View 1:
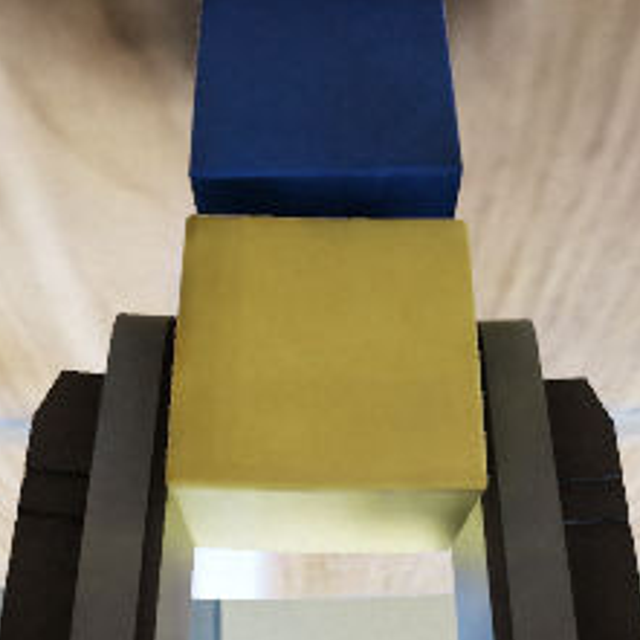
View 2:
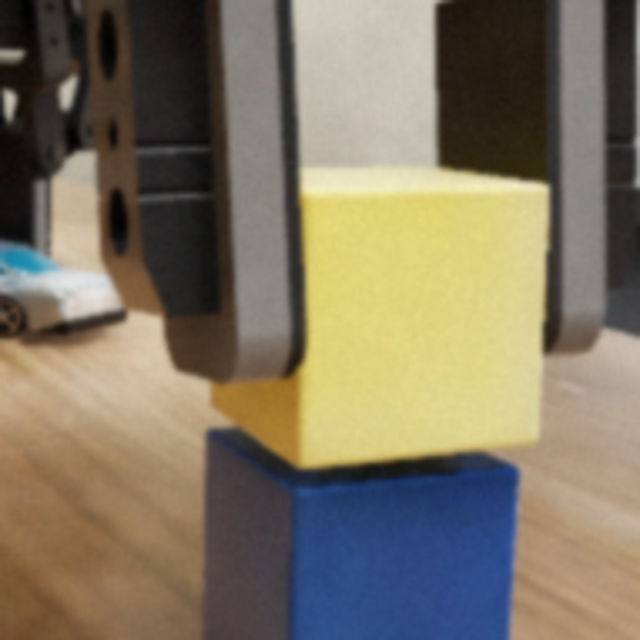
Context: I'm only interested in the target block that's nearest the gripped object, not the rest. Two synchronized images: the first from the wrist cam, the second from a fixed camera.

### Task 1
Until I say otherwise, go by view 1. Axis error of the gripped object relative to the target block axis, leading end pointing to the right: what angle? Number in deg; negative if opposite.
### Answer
2

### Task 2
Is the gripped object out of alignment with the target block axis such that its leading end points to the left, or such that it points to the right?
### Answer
right

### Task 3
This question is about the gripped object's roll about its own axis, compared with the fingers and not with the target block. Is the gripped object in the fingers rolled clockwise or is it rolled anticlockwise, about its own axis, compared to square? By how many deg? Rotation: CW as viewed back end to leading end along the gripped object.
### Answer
clockwise, 1 degree

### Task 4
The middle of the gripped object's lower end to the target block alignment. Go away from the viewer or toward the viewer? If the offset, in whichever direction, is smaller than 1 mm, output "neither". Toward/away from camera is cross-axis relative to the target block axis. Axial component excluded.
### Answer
toward

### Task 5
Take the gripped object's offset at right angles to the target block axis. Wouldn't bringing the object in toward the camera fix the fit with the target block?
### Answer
Yes
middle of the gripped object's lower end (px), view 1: (324, 277)
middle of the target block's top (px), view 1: (326, 241)
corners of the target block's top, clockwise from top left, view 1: (185, 175), (466, 171), (443, 292), (211, 297)
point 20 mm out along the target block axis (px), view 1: (332, 430)
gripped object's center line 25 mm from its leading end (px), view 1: (324, 518)
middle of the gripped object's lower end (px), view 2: (366, 426)
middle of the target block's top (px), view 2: (357, 446)
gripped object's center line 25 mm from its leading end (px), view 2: (371, 183)
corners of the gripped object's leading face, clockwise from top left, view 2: (208, 408), (421, 389), (540, 445), (297, 472)
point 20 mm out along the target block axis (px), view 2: (364, 257)
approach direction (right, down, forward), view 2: [-0.04, 0.98, 0.18]
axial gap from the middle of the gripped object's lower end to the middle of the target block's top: 3 mm
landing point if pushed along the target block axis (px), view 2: (365, 452)
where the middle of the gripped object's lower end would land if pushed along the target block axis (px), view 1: (324, 253)

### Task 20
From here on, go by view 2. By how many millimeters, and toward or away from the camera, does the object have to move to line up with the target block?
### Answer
2 mm away from the camera.

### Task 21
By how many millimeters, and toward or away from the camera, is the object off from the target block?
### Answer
2 mm toward the camera.
